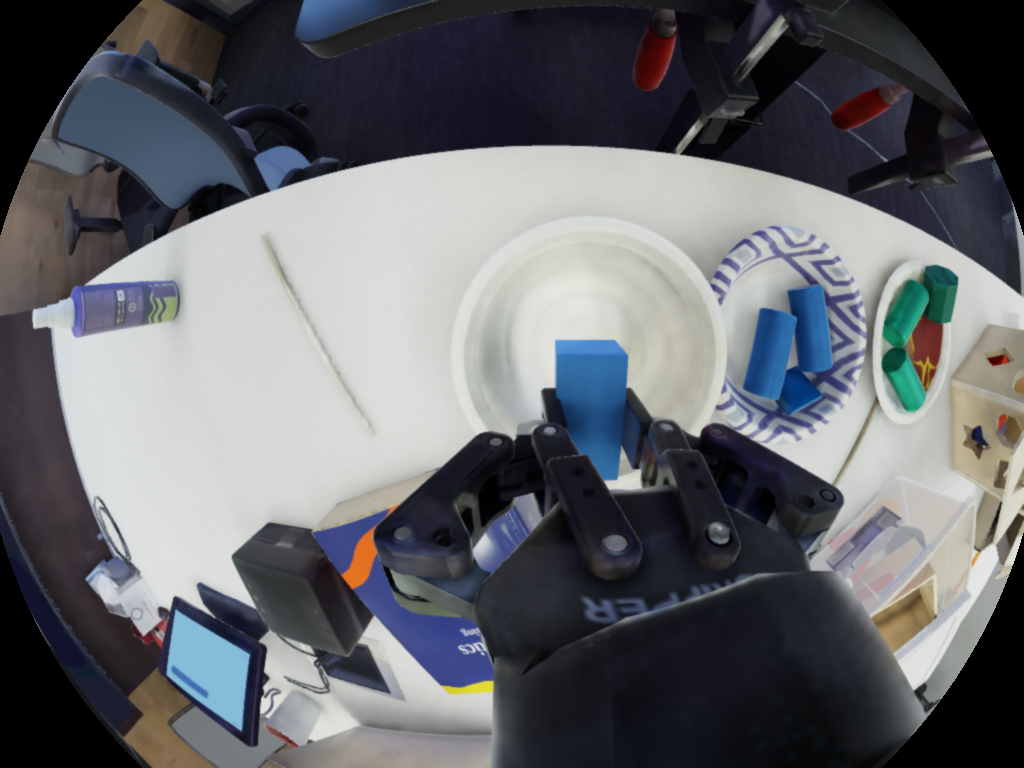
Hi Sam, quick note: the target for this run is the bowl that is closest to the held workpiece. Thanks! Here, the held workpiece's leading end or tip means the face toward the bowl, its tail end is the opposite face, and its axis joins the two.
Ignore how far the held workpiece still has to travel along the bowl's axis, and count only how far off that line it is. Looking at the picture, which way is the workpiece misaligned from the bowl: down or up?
Down
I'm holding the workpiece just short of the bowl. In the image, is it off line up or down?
down
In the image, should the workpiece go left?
No
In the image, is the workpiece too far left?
Yes
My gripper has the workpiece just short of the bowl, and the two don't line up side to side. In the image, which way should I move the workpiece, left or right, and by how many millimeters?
Right, 4.6 mm
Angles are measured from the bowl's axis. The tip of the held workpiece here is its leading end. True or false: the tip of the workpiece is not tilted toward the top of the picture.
False
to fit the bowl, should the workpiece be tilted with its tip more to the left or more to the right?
right
